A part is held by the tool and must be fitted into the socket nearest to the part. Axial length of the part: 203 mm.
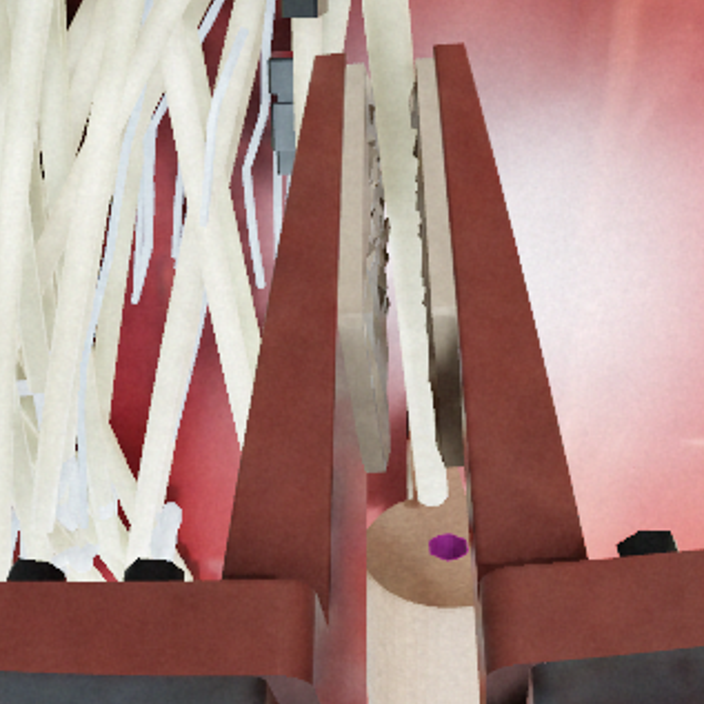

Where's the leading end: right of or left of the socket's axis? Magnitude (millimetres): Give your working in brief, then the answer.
Leading end at [432, 494], socket at [448, 547]
Gap along the axis ≈ 8.6 mm
Pushed straight in, it lands at [432, 533]
Its miss has a component of 16.4 px left
Scale that way ≈ 5.96 px/mm
Offset = 16.4 / 5.96 = 2.8 mm
Answer: Left, 2.8 mm
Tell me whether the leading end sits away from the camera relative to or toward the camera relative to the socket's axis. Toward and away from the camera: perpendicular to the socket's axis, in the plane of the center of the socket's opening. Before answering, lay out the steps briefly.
Leading end at [432, 494], socket at [448, 547]
Gap along the axis ≈ 8.6 mm
Pushed straight in, it lands at [432, 533]
Its miss has a component of 13.1 px away from the camera
Scale that way ≈ 3.9 px/mm
Offset = 13.1 / 3.9 = 3.4 mm
Answer: Away
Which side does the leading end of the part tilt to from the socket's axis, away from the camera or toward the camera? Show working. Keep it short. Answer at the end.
If it were straight, the part would be seen about 51° from end-on
It's seen about 37° from end-on
Its back end leans 51 - 37 = 14° toward the camera, so its leading end points away from the camera
Answer: Away
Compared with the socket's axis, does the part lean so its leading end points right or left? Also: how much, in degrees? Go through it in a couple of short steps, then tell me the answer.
Leading end at [432, 494]
50 mm back along its center line: [410, 257]
If it were straight, that would be at [433, 208]
The difference has a component of 20.6 px left
At about 7.52 px/mm, that's 20.6 / 7.52 = 2.7 mm
Its back end leans asin(2.7 / 50) = 3° that way, so its leading end points right
Answer: Right, 3°
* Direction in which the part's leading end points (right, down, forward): [0.09, 0.73, 0.68]
